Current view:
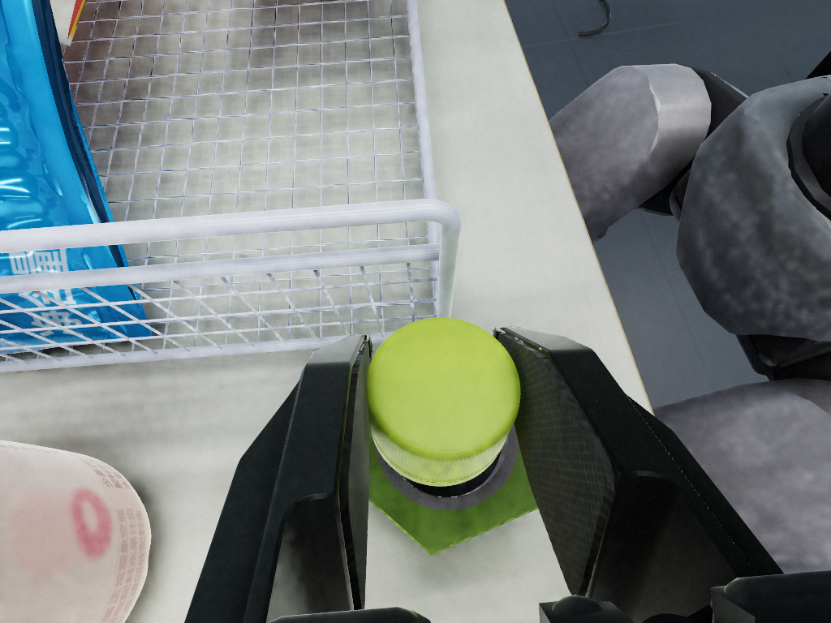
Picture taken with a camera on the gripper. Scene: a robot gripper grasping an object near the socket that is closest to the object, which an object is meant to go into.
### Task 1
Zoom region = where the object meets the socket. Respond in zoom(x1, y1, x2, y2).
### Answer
zoom(310, 310, 580, 580)
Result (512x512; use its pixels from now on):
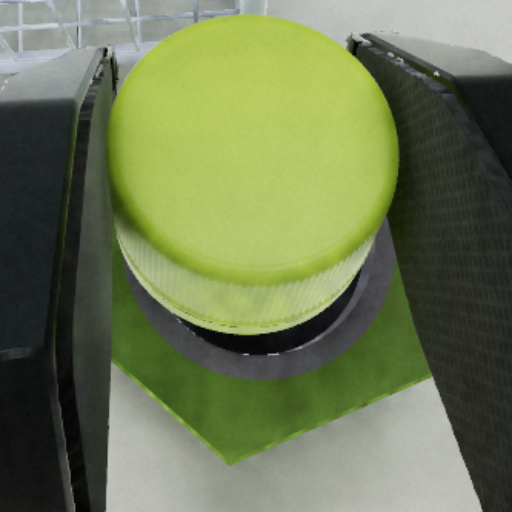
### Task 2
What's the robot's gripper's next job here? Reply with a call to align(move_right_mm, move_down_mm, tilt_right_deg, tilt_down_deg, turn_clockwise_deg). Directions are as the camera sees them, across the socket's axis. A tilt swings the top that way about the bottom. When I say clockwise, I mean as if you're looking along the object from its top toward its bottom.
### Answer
align(2.5, 0.7, -3, 12, 0)
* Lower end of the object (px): (242, 201)
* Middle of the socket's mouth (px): (258, 230)
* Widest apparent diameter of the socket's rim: 239 px
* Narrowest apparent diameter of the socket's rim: 231 px
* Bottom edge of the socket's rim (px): (261, 355)
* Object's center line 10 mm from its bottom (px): (248, 166)
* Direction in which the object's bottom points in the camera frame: [-0.02, 0.56, 0.83]
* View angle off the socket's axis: 7°
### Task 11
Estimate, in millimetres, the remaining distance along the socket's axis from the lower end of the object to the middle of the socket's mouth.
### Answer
Can't tell exactly from nearly end-on: roughly 10 to 23 mm. A side view would settle it.
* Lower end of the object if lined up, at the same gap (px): (264, 207)
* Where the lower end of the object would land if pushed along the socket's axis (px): (240, 225)
